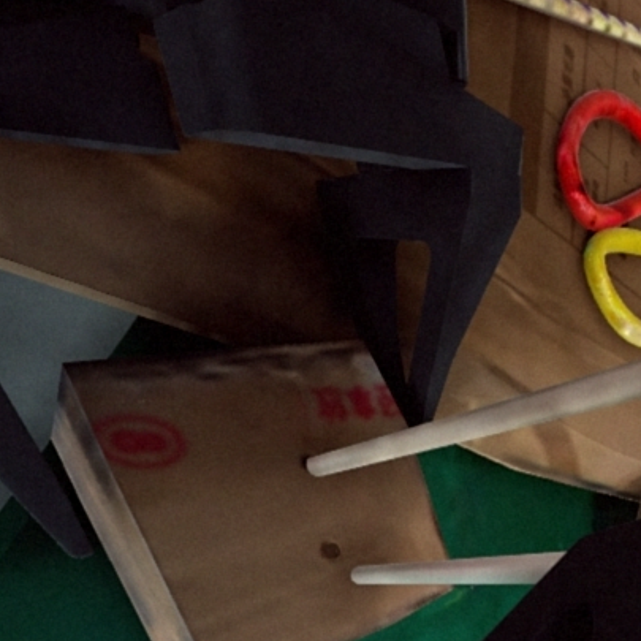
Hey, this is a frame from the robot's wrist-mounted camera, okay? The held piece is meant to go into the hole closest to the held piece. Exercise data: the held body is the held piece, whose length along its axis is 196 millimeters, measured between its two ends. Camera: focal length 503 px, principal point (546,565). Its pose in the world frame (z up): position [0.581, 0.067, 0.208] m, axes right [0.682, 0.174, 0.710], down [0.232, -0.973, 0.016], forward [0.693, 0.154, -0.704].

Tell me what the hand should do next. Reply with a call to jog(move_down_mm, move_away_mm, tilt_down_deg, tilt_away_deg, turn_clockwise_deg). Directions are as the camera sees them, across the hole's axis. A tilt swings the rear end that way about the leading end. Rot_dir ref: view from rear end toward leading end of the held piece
jog(-6.3, -6.3, 2, 5, 0)

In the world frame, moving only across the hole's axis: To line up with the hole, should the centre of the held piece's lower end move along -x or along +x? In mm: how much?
-x, 7.4 mm

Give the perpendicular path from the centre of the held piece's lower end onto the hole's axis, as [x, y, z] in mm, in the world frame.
[-7.4, 4.8, 0.0]

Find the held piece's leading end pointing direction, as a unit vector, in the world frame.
[0.10, -0.02, -1.00]

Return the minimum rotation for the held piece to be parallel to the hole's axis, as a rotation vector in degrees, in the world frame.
[1, 6, 0]

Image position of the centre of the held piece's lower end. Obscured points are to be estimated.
(358,575)

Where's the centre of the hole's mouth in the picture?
(331,551)

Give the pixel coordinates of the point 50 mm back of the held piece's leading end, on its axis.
(450,571)

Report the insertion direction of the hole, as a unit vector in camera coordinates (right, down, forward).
[-0.71, -0.02, 0.70]

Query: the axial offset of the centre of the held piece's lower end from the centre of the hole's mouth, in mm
3.1 mm
